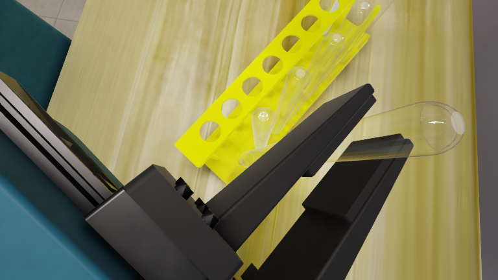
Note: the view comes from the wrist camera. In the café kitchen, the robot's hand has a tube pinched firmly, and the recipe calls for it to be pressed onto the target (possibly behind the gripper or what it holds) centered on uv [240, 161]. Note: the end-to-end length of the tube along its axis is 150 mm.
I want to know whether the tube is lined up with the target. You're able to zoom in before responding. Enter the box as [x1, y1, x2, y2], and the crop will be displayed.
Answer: [200, 120, 300, 220]
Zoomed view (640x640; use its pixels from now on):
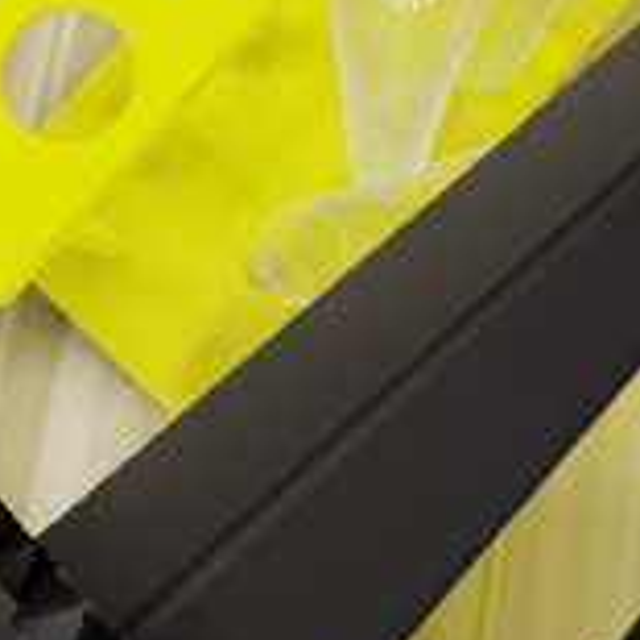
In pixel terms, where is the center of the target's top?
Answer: x=261, y=266
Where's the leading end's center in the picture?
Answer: x=304, y=253
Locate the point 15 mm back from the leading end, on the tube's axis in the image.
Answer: x=341, y=247
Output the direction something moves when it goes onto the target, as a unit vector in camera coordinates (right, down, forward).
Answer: [0.04, 0.17, 0.99]
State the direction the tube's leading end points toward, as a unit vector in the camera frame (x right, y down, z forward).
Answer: [-0.35, 0.15, 0.92]
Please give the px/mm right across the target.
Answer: 6.5
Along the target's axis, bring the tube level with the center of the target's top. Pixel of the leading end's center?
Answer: x=305, y=255
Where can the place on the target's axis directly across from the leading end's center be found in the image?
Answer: x=259, y=265
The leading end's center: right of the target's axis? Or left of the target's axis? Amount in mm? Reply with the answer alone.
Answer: 6.8 mm right
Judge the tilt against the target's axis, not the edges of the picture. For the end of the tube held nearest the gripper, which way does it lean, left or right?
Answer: right
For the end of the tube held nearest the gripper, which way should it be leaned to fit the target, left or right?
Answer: left
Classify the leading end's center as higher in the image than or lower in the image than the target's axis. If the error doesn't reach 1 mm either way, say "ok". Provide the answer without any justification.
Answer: higher
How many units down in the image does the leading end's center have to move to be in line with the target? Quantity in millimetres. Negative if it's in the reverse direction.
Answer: 1.7
